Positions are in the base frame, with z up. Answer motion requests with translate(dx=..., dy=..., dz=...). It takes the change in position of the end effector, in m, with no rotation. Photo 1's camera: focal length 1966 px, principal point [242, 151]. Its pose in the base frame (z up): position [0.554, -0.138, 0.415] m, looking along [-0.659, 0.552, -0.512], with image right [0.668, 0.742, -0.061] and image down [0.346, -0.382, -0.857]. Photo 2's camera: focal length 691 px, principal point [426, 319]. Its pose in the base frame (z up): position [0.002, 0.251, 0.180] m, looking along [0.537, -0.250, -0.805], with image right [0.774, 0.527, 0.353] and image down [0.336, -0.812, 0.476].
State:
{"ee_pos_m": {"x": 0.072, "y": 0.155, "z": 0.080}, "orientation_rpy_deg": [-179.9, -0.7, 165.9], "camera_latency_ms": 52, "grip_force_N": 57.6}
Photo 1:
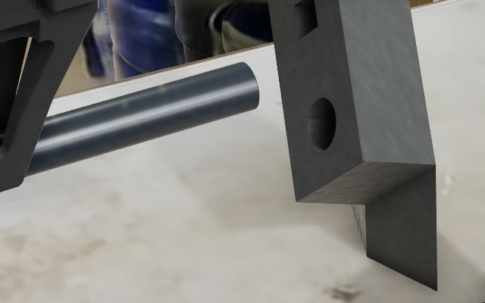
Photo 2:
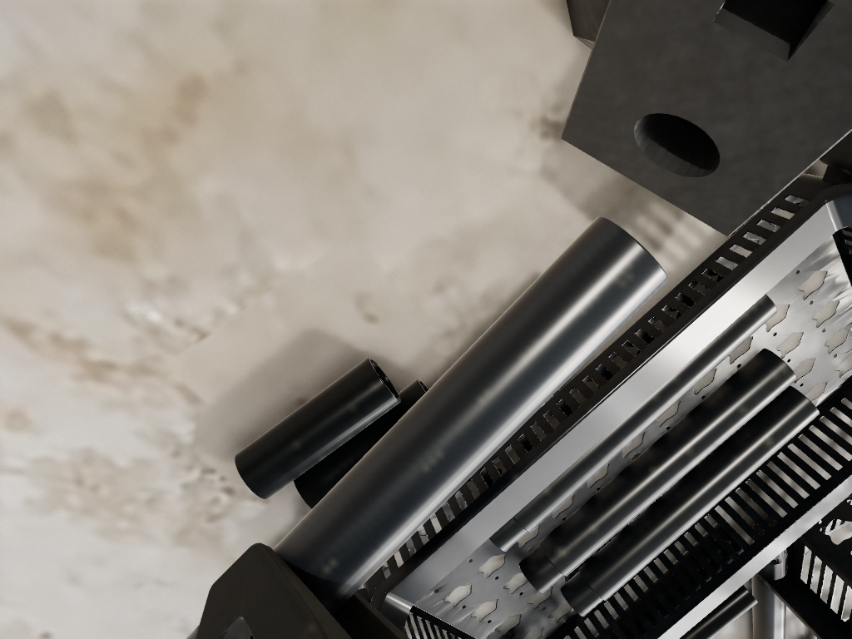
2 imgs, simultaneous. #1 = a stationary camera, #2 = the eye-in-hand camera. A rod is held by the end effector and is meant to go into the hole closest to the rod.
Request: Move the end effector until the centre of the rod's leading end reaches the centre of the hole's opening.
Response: translate(dx=0.013, dy=0.022, dz=-0.020)
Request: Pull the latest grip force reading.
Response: 57.6 N
